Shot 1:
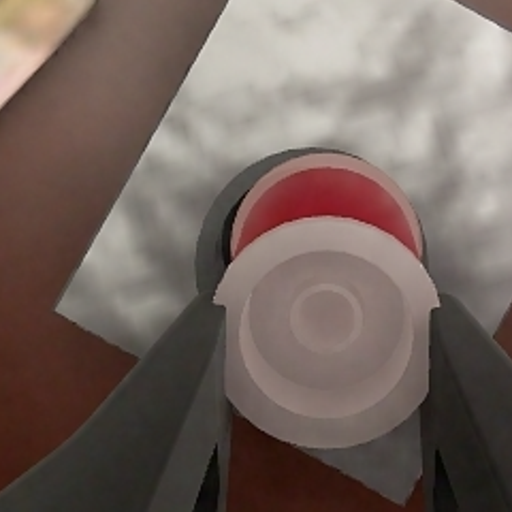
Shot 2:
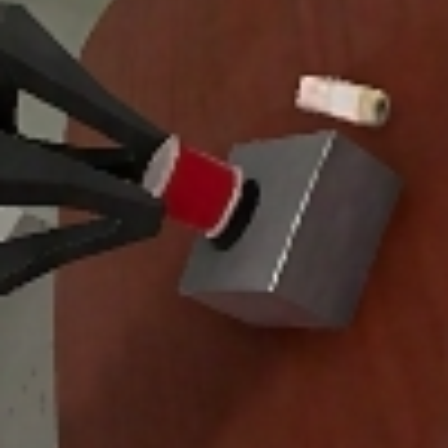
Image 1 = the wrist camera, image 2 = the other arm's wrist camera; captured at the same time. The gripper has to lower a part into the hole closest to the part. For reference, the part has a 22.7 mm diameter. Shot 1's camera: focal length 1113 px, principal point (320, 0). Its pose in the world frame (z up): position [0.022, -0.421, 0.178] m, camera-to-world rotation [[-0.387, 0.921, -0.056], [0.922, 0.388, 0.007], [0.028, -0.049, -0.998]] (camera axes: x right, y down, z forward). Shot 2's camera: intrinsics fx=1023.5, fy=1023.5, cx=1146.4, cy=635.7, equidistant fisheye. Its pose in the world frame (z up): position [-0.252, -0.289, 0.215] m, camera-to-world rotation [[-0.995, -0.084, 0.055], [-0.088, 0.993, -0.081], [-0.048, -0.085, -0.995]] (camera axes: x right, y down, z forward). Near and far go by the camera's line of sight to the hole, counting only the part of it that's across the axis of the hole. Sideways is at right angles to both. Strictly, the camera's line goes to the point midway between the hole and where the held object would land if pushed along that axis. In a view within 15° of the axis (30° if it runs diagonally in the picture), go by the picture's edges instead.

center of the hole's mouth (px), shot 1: (311, 264)
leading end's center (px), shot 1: (326, 244)
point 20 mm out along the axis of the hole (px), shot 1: (315, 299)
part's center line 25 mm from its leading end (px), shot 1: (326, 325)
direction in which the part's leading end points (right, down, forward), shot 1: [0.01, -0.10, 1.00]
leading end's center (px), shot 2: (224, 203)
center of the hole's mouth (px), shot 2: (234, 215)
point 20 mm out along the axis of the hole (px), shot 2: (191, 190)
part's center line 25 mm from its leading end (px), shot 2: (162, 175)
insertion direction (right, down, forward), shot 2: [0.05, 0.09, 1.00]
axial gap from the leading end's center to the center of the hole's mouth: 8.1 mm
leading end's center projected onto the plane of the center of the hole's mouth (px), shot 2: (241, 212)
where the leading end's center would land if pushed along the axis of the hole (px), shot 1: (324, 233)

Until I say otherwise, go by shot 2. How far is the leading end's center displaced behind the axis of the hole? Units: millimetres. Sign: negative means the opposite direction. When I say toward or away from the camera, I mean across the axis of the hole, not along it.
-3.9

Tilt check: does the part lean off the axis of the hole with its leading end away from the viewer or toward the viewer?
toward

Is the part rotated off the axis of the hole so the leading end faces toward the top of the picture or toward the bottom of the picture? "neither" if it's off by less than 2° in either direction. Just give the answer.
up

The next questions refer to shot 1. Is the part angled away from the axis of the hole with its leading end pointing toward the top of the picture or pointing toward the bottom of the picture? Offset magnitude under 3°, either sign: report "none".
up

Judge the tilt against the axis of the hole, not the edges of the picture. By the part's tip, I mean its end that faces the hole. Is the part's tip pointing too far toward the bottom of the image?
No

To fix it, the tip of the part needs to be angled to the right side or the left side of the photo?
It needs to be angled to the left side.
